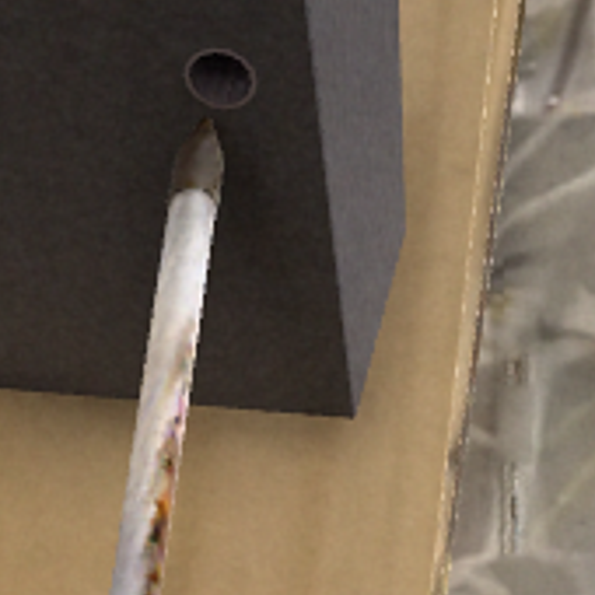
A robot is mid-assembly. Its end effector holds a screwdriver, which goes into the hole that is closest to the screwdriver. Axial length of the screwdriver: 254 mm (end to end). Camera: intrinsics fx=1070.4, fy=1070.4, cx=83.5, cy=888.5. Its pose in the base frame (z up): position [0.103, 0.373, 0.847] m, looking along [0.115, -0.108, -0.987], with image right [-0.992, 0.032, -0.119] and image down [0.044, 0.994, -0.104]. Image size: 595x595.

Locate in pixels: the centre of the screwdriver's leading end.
(204, 123)
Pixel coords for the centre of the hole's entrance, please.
(220, 78)
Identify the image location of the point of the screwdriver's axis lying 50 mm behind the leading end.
(162, 498)
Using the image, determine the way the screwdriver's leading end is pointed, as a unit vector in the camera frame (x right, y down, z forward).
[0.12, -0.95, 0.30]
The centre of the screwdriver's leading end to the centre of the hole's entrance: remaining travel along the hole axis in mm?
2.4 mm
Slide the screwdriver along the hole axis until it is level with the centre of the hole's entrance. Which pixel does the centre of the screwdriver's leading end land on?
(209, 103)
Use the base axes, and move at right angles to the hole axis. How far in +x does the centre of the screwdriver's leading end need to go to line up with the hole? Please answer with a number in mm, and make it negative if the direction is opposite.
-1.1
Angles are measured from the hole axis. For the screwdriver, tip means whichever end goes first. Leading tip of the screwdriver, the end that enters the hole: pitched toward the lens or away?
Away
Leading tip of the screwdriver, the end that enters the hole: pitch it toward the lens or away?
Toward the lens
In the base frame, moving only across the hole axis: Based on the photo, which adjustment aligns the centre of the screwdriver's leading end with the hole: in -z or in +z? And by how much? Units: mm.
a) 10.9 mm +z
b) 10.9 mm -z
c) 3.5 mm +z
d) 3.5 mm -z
c
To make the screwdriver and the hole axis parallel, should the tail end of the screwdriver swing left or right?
Left
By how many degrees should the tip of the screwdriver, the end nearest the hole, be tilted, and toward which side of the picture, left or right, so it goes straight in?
7° to the right
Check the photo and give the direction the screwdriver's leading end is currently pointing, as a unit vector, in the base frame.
[-0.12, -0.97, -0.22]
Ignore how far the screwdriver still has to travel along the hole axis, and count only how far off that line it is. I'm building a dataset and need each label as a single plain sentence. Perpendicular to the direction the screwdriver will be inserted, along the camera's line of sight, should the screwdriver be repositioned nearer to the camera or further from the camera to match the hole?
It should be repositioned nearer to the camera.
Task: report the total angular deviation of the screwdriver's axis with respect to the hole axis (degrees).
16 deg
